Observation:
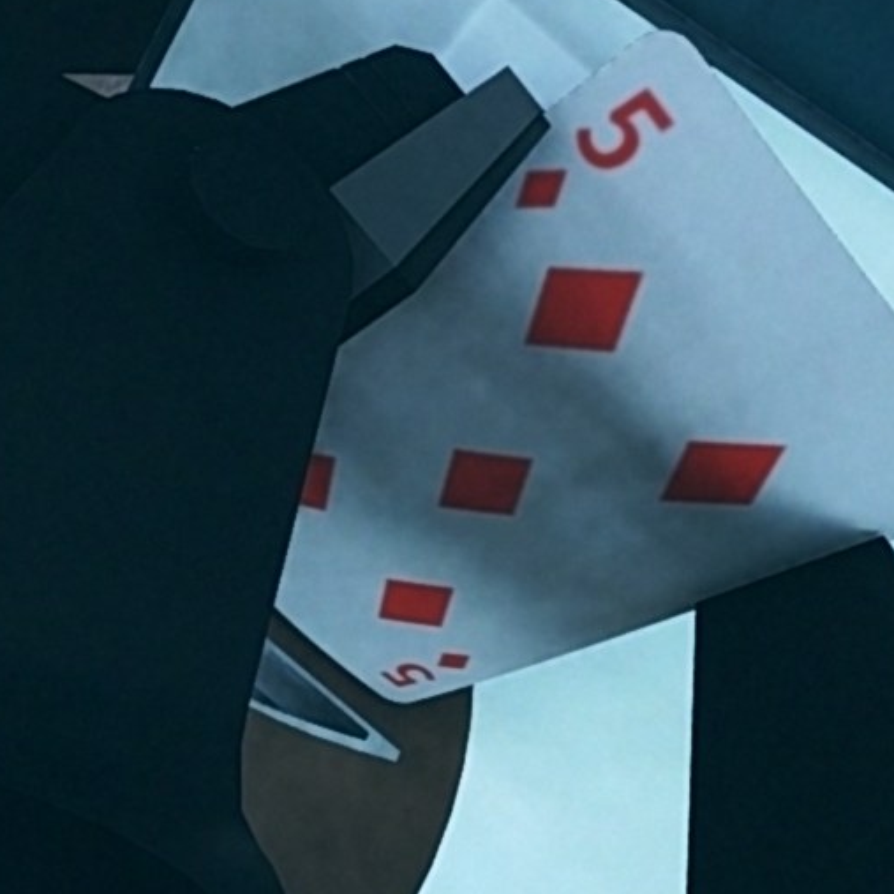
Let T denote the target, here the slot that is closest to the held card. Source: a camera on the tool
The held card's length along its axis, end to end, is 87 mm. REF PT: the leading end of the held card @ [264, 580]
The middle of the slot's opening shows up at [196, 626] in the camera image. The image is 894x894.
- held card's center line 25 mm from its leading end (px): [380, 522]
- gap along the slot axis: 9 mm
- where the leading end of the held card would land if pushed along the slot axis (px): [245, 598]
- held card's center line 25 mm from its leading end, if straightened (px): [330, 517]
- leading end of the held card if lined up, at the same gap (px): [213, 608]

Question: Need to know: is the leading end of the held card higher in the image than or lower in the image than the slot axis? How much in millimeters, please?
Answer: 5 mm higher

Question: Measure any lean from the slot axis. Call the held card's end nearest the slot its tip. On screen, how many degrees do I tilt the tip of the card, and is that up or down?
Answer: 3°, up

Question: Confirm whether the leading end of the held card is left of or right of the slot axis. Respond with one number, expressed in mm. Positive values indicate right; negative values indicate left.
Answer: 6

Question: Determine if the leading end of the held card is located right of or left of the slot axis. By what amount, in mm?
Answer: 6 mm right
